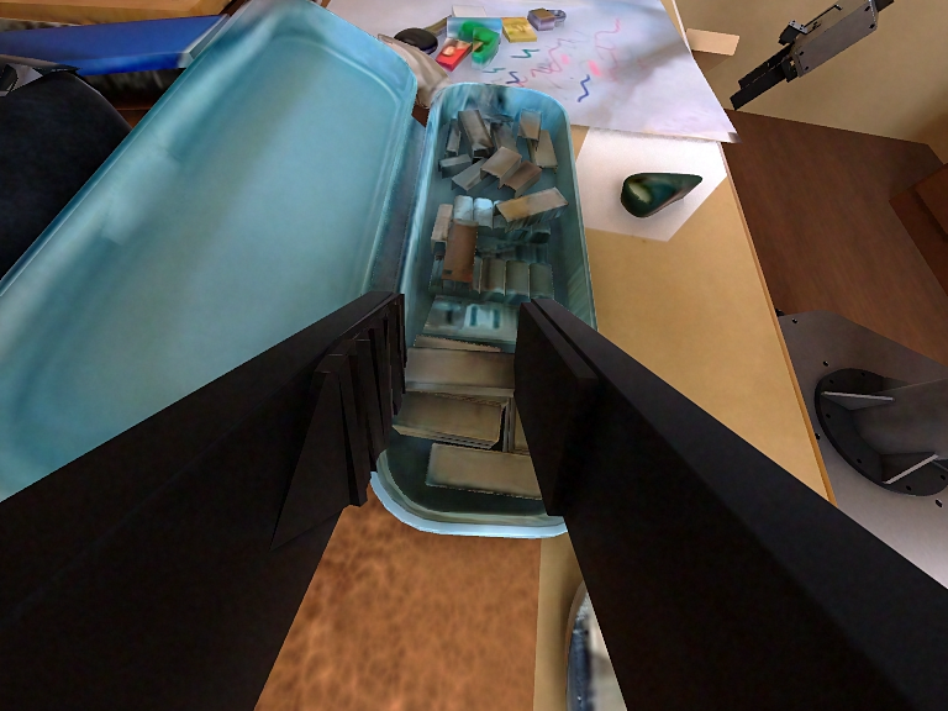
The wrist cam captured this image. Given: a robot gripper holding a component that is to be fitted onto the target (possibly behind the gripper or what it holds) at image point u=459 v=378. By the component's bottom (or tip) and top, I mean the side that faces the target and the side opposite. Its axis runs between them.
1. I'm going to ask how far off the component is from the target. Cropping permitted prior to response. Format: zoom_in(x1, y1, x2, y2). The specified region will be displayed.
zoom_in(350, 270, 550, 470)
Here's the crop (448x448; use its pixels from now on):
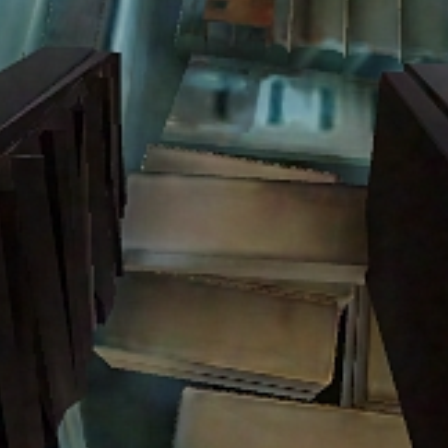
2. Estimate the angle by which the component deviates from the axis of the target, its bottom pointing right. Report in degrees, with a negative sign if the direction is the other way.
+1
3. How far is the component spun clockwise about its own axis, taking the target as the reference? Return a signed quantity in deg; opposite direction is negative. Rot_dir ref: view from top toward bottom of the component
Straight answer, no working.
-6
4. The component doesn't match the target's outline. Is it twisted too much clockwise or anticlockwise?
anticlockwise
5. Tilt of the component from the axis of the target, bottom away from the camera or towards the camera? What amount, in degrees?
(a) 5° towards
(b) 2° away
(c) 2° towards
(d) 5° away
a
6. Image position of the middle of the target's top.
(243, 242)
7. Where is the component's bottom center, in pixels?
(246, 236)
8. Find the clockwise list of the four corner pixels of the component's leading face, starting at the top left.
(135, 191), (362, 206), (364, 283), (122, 269)
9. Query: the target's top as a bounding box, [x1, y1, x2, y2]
[117, 185, 362, 301]
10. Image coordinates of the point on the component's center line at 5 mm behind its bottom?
(247, 221)
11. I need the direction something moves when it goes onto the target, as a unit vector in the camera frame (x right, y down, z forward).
[-0.07, 0.40, 0.91]
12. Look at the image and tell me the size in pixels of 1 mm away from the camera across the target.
6.7
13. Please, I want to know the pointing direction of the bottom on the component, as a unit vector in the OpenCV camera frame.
[-0.06, 0.48, 0.87]
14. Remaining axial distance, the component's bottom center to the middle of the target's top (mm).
1 mm
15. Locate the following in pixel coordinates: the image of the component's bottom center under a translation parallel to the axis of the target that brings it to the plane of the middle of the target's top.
(246, 239)
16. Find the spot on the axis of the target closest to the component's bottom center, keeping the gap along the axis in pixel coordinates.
(243, 239)
